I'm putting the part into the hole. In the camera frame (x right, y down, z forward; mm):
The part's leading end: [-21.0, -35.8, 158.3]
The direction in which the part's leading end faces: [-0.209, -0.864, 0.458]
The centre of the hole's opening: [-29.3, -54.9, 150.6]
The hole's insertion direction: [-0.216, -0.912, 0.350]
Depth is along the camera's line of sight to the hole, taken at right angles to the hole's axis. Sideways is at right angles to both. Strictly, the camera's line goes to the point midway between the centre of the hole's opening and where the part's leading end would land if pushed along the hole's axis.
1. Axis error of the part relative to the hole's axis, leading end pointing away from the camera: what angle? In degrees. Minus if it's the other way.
7
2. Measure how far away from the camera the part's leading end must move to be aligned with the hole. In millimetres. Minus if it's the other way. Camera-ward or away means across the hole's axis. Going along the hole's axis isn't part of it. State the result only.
-13.9
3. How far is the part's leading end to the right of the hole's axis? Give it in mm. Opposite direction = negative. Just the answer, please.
5.2
